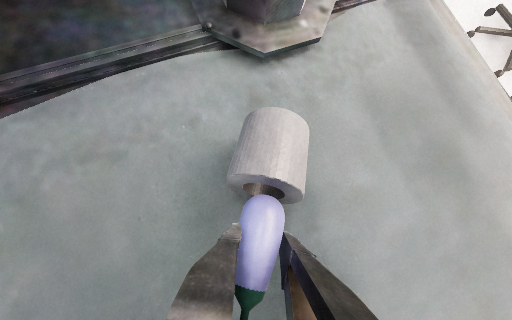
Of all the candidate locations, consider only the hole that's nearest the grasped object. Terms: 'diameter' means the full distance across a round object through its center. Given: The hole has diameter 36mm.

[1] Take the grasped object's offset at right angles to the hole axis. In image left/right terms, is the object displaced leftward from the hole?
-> No

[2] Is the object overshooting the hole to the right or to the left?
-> right
